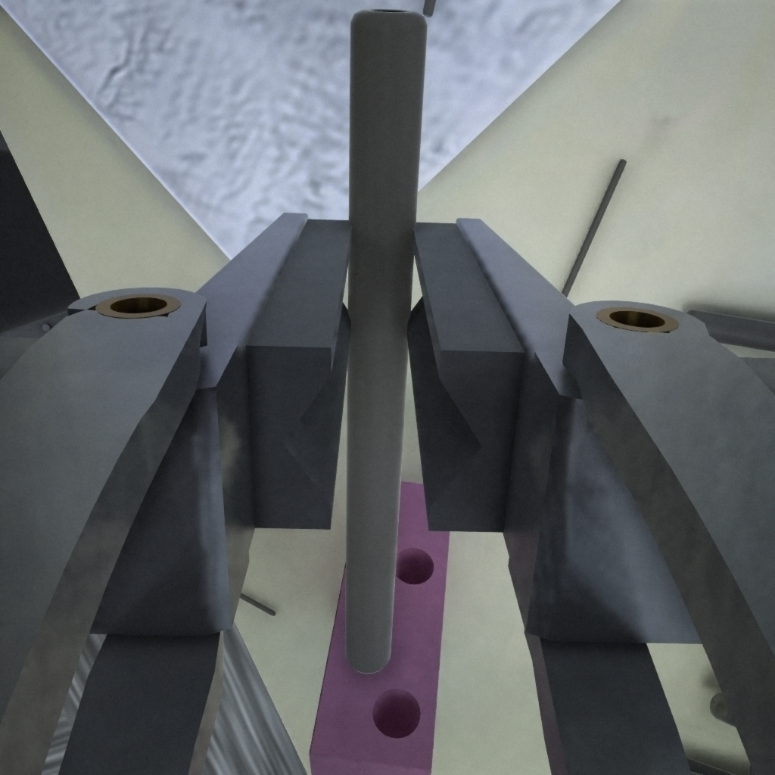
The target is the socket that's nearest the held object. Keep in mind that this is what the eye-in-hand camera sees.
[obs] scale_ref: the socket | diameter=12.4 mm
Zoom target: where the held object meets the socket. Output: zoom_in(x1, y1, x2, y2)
zoom_in(210, 485, 500, 775)
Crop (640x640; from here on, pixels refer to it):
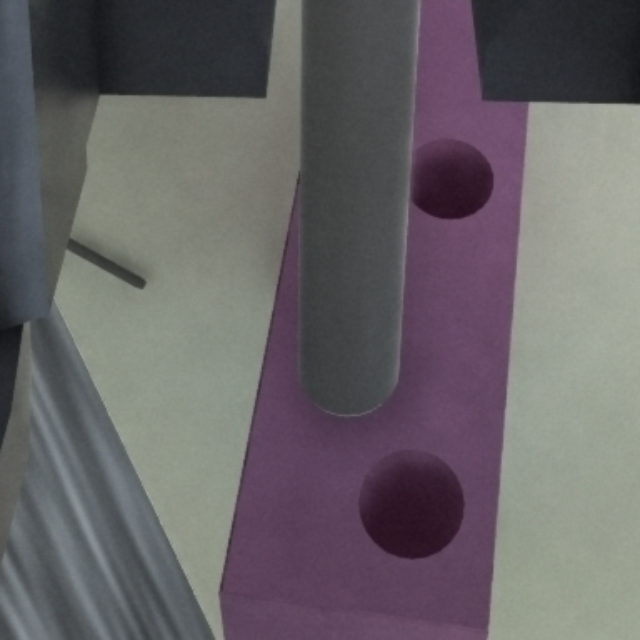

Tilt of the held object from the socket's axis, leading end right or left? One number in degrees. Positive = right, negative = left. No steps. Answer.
1

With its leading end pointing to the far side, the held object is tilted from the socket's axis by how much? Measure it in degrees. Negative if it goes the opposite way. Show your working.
Leading end at (348, 380)
50 mm back along its center line: (360, 24)
If it were straight, that would be at (358, 131)
The difference has a component of 117.3 px to the far side
At about 9.44 px/mm, that's 117.3 / 9.44 = 12.4 mm
Its rear end leans asin(12.4 / 50) = 14° that way, so its leading end points to the near side
Final answer: -14

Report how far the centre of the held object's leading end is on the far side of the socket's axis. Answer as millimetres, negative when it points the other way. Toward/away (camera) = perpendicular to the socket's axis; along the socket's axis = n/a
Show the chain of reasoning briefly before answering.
Leading end at (348, 380), socket at (411, 503)
Gap along the axis ≈ 23.1 mm
Pushed straight in, it lands at (344, 463)
Its miss has a component of 33.2 px to the far side
Scale that way ≈ 8.64 px/mm
Offset = 33.2 / 8.64 = 3.8 mm
Final answer: 3.8

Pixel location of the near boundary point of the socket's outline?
(407, 559)

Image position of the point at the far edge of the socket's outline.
(415, 449)

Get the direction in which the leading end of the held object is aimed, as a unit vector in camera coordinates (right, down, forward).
[-0.04, 0.86, 0.52]

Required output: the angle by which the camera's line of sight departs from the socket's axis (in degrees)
20 deg

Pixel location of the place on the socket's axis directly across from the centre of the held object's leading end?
(421, 422)
